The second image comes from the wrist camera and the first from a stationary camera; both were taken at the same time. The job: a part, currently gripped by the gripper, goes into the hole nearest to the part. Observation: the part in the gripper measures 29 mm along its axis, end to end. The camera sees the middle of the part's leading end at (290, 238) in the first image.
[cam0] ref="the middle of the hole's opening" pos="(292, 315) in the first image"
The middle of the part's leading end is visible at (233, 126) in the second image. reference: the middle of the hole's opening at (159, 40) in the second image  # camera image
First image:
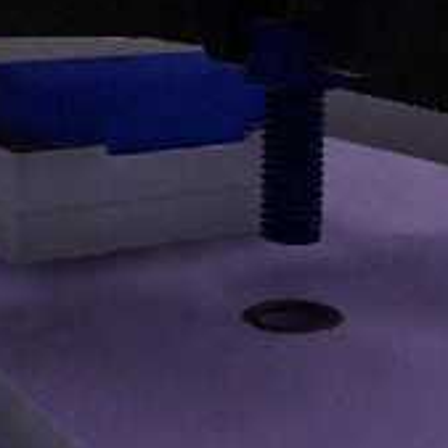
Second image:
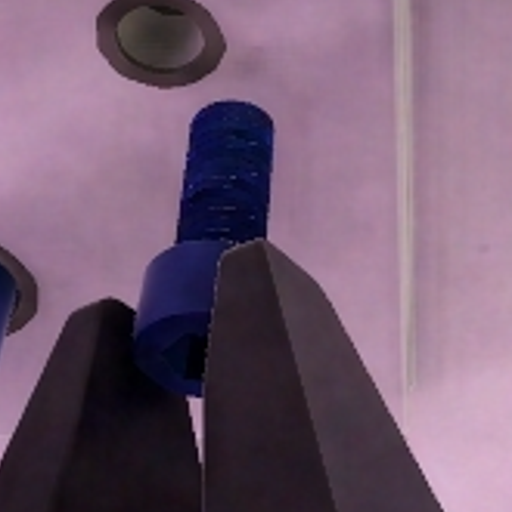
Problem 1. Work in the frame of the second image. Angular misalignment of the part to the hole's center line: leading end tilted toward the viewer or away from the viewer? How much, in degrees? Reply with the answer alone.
Toward, 1.6°

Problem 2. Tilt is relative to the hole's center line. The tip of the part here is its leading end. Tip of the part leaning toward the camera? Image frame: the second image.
Yes

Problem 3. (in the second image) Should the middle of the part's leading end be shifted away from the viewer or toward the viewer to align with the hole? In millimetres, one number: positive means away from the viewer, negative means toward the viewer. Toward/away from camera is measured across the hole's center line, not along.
-2.9
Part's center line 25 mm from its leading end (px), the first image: (299, 49)
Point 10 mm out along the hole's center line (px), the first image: (294, 239)
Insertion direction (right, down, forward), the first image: [-0.02, 0.98, 0.19]
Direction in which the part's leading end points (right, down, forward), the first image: [-0.05, 0.98, 0.17]
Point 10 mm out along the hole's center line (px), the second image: (146, 106)
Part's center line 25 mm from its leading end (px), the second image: (208, 328)
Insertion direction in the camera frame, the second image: [0.08, -0.73, 0.68]
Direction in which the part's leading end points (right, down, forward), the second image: [0.07, -0.75, 0.66]
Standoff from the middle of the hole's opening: 7.7 mm
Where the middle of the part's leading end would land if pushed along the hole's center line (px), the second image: (239, 76)
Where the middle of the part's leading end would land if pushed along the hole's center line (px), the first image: (289, 294)
